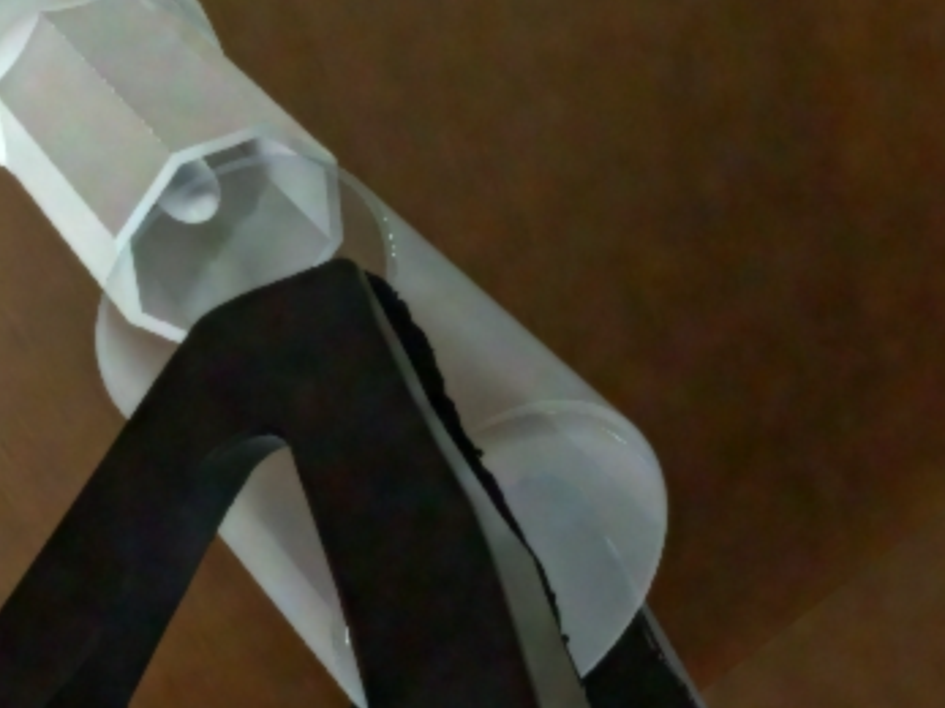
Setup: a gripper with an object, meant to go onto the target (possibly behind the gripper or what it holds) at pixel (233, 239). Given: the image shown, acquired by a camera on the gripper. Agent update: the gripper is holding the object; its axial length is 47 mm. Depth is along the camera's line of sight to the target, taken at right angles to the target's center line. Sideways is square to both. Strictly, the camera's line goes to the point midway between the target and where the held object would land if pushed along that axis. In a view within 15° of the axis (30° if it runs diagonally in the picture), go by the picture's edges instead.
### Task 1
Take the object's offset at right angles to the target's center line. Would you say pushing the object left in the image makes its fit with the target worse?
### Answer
Yes

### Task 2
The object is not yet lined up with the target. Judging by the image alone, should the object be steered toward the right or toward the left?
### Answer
Toward the right

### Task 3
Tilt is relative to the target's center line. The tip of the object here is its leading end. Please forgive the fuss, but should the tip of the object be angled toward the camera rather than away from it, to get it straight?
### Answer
Yes
